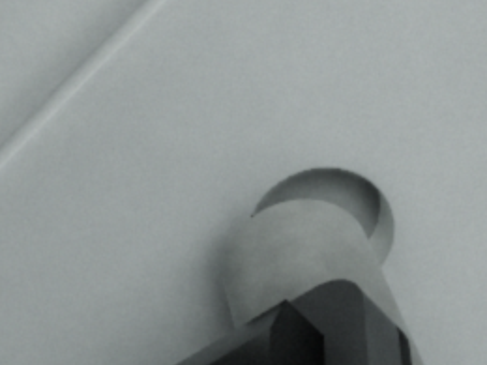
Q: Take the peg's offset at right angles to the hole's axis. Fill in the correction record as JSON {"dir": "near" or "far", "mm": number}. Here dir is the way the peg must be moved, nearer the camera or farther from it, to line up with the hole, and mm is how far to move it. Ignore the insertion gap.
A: {"dir": "far", "mm": 3.2}

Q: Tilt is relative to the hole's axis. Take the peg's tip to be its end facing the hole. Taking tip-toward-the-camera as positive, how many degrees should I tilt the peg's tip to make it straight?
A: -6 degrees

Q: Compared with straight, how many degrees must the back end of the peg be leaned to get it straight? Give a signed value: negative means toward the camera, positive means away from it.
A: -6°

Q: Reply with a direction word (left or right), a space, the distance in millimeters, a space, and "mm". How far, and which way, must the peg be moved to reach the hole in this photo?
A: right 3.6 mm

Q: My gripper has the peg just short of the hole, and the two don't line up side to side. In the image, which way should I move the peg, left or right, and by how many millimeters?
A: Right, 3.6 mm

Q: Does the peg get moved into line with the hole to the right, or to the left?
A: right
